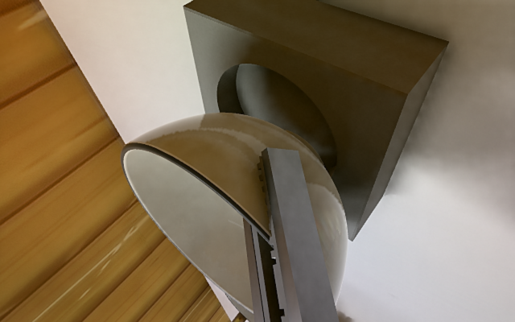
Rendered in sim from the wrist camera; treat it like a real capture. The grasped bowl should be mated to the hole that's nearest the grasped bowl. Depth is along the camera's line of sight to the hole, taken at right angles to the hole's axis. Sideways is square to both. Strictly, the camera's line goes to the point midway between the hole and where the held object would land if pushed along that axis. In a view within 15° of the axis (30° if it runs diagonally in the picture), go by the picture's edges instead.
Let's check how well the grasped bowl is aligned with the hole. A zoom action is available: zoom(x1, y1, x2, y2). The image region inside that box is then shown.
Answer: zoom(100, 12, 410, 322)
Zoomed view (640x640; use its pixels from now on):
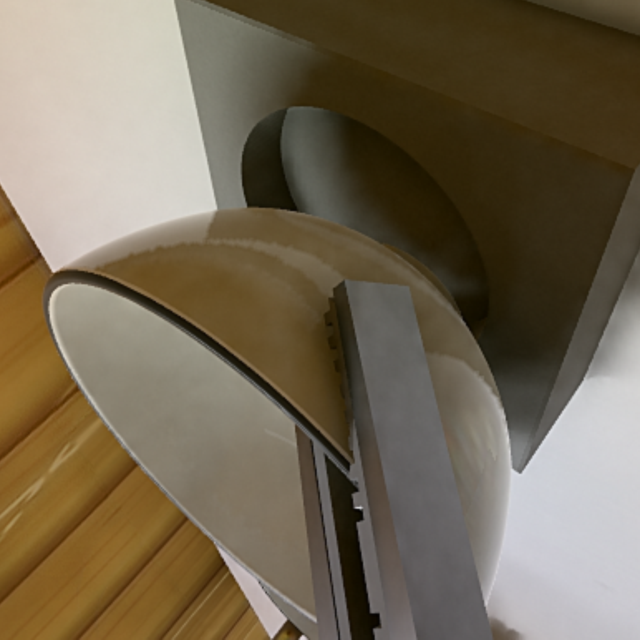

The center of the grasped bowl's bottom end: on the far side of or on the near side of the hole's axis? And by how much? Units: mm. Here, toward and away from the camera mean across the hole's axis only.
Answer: far side, 0.9 mm

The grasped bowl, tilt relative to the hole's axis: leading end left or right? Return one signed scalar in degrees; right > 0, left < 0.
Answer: -0.3

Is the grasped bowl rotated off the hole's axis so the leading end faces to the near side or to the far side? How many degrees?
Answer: far side, 0.3 degrees

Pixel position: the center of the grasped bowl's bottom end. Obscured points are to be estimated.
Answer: (397, 303)

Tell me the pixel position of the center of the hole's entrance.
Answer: (354, 246)

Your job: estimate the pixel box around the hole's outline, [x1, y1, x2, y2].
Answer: [241, 107, 488, 361]

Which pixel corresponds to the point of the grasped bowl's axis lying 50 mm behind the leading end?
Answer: (271, 441)

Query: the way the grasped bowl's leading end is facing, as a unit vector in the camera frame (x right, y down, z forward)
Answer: [0.62, -0.62, 0.49]

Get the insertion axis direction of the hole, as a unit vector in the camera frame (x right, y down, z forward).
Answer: [0.62, -0.62, 0.48]

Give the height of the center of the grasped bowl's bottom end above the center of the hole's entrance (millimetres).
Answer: 2.6 mm

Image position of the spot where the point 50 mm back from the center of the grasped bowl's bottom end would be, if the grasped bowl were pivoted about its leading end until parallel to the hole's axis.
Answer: (270, 440)

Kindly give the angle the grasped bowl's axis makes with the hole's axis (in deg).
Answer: 0.4 degrees

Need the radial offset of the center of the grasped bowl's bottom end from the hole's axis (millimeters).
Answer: 18.4 mm
